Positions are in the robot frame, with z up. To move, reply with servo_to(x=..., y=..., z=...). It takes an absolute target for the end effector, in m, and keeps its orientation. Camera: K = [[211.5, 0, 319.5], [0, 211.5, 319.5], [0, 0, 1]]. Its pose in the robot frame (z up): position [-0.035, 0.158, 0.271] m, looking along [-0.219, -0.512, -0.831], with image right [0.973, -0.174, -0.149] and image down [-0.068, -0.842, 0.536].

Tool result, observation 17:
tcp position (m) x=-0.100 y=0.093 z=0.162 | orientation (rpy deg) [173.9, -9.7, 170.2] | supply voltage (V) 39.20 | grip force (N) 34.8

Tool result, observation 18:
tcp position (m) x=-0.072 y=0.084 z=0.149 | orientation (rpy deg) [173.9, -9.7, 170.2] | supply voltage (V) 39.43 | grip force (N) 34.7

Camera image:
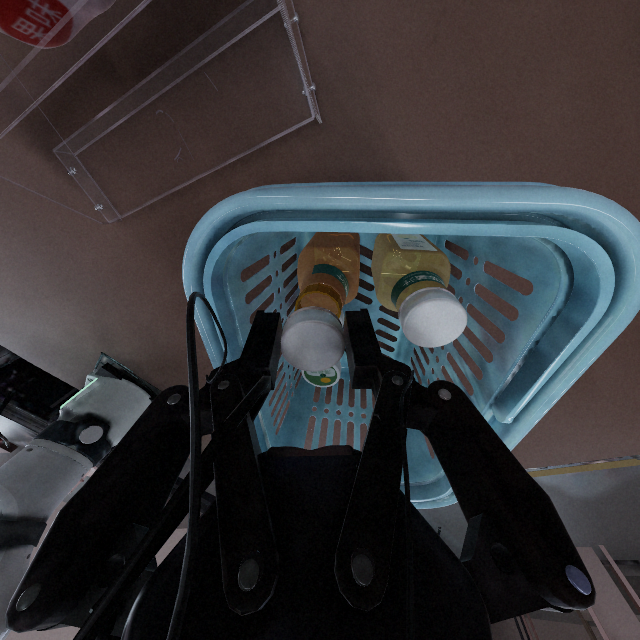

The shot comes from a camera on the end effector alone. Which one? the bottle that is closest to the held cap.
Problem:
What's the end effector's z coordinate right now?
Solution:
0.149

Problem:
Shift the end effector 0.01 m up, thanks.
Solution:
servo_to(x=-0.072, y=0.084, z=0.159)

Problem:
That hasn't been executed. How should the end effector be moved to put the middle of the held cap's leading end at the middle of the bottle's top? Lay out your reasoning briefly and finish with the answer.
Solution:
Now at x=-0.072 y=0.084 z=0.149
Move by x=0.001 y=0.006 z=-0.016
x: -0.072 + 0.001 = -0.071
y: 0.084 + 0.006 = 0.090
z: 0.149 - 0.016 = 0.133
Final answer: servo_to(x=-0.071, y=0.090, z=0.133)
